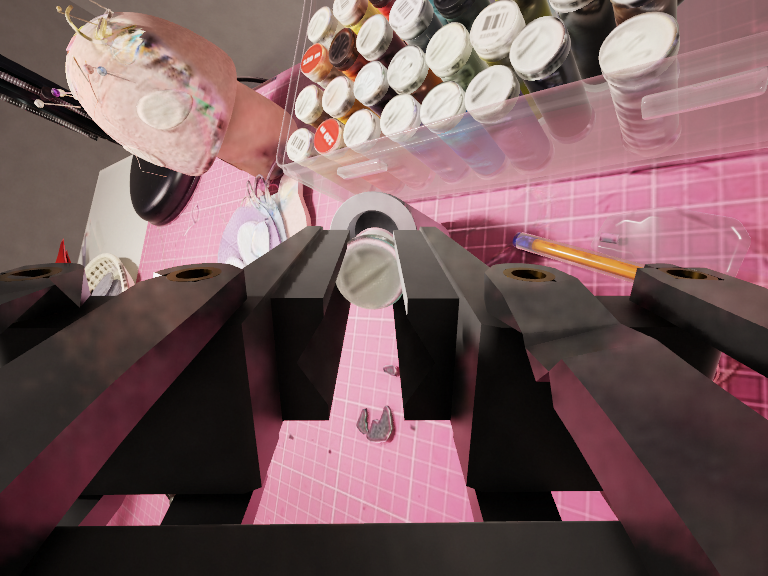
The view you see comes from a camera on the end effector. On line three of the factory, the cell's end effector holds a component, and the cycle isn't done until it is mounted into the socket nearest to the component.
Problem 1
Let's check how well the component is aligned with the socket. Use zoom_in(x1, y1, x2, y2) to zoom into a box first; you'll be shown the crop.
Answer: zoom_in(300, 160, 450, 310)
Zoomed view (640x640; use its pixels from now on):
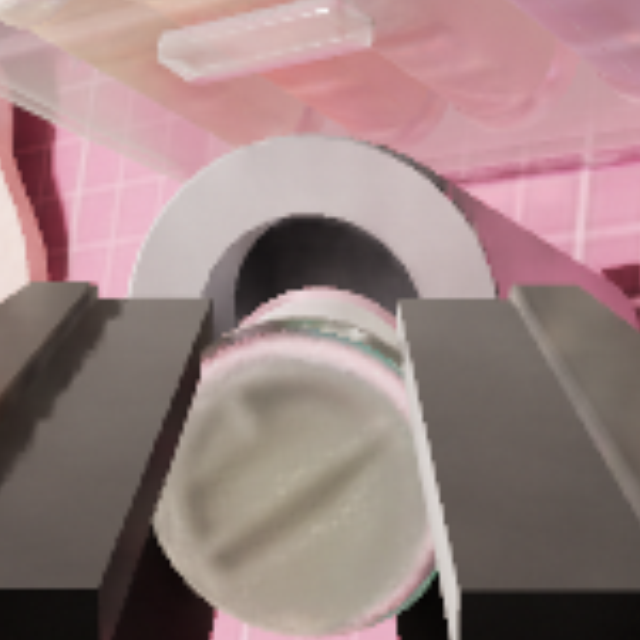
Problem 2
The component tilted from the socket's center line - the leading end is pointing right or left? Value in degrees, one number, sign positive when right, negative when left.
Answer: -3
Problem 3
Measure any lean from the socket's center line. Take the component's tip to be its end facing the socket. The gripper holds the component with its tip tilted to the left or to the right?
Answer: The tip is tilted to the left.
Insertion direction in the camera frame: [0.07, -0.23, 0.97]
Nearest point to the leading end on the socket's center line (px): (308, 333)
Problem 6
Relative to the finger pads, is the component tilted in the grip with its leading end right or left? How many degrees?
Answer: Right, 2°
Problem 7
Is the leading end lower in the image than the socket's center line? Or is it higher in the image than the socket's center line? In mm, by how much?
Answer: Lower, 6 mm
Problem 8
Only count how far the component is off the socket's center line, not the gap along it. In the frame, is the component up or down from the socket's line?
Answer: It's down from the line in the frame.
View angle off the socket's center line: 8°
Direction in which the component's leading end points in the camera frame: [0.01, -0.16, 0.99]
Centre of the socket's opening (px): (311, 329)
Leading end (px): (325, 393)
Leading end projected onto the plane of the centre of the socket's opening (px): (327, 389)
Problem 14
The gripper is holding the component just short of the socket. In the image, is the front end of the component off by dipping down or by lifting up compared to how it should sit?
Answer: down
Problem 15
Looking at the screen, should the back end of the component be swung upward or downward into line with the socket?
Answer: downward
